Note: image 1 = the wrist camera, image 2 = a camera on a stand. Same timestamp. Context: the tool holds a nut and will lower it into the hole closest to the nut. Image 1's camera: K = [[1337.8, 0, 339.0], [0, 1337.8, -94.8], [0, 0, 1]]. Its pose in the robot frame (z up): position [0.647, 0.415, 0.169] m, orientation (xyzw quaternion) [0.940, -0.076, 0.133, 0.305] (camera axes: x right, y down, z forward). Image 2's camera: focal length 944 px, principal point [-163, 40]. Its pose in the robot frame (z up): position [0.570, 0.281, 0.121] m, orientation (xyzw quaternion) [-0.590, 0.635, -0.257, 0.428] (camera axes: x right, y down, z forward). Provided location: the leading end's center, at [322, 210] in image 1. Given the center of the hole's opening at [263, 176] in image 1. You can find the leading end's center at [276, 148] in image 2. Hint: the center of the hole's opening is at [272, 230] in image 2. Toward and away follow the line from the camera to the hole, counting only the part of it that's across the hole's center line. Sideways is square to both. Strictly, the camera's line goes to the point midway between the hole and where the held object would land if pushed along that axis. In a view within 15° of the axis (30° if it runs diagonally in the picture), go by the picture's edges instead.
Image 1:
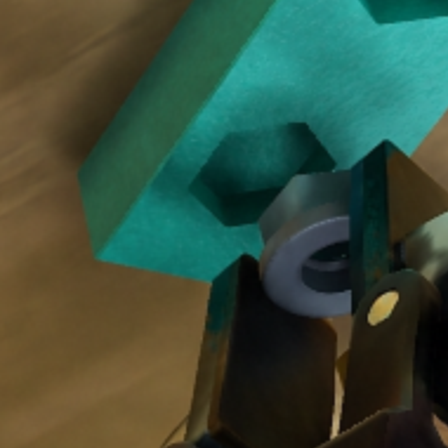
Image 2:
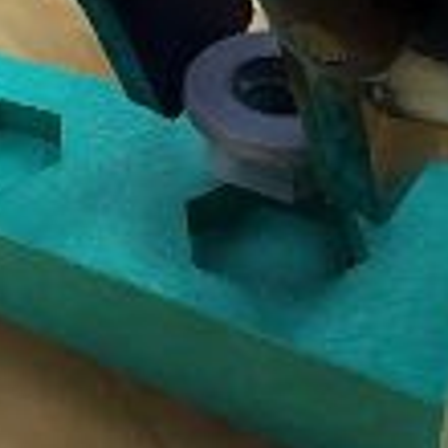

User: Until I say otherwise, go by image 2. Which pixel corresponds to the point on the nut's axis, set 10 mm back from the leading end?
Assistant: [278, 94]
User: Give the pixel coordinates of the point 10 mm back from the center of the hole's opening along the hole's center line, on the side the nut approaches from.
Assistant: [271, 174]
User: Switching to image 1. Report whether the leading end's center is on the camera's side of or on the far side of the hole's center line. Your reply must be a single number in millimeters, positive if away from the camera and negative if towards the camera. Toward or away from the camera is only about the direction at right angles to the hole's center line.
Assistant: +4.0
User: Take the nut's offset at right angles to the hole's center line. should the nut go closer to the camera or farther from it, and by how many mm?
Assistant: closer to the camera, 4.0 mm
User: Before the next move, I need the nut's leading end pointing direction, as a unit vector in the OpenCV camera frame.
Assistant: [-0.22, -0.58, 0.79]
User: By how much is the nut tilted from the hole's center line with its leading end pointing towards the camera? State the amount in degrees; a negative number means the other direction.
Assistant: 0.0
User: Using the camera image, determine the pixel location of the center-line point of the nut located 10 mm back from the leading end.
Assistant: [336, 259]
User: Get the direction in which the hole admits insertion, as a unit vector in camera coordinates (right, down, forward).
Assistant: [-0.30, -0.55, 0.78]
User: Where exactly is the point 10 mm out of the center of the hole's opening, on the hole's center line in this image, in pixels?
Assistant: [279, 221]
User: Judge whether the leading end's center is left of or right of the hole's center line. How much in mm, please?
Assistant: Right, 7.0 mm
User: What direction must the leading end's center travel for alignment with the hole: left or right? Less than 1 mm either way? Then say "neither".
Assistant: Left
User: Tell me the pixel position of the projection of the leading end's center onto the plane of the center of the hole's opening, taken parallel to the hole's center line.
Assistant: [309, 176]
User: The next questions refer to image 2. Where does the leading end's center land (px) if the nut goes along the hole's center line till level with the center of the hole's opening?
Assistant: [276, 190]
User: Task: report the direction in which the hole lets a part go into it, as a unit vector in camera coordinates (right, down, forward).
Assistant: [0.24, 0.83, 0.50]
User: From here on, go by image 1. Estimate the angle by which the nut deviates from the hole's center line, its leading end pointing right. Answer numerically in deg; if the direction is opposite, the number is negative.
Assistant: +4.4
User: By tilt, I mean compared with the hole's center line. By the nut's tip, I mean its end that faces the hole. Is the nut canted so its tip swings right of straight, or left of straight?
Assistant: Right
